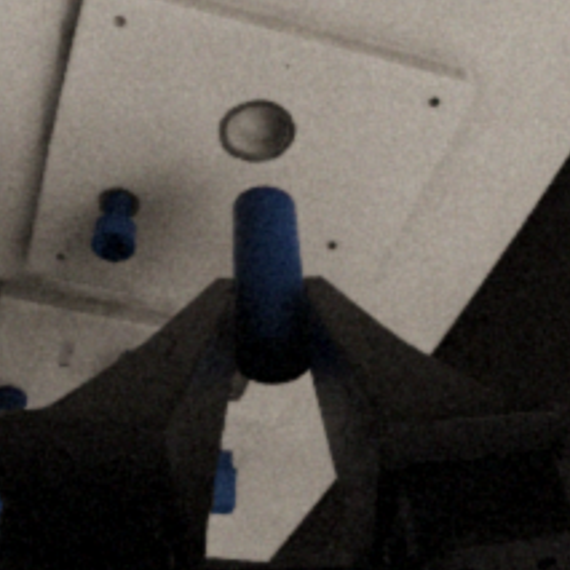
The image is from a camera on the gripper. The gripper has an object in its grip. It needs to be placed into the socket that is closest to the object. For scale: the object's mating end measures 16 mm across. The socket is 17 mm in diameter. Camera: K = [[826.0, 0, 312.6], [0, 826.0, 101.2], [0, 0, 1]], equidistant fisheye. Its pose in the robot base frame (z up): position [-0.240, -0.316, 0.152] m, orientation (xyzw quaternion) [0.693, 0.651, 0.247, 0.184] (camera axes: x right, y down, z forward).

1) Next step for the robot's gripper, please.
It's lined up and straight, so guide it straight in.
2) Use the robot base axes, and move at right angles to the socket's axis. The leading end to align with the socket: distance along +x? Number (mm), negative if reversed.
0.3
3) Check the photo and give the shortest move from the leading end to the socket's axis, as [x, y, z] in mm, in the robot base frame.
[0.3, -0.2, 0.0]
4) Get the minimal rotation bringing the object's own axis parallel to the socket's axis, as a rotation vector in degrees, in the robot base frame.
[-1, 2, 0]
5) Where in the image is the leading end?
[264, 209]
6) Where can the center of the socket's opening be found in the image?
[256, 131]
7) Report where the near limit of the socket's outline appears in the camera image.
[254, 107]
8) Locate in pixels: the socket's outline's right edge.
[287, 129]
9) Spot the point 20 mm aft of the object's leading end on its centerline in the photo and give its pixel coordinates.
[266, 265]
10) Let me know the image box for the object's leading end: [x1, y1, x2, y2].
[232, 184, 295, 232]
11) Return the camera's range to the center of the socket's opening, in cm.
23.3 cm
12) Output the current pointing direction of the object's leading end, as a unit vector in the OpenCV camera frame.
[-0.08, -0.55, 0.83]
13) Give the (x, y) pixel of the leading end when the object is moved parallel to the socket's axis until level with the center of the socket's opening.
[257, 130]
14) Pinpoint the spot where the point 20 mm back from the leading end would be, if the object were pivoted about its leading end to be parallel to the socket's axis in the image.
[269, 266]
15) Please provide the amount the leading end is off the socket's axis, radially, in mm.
0.4
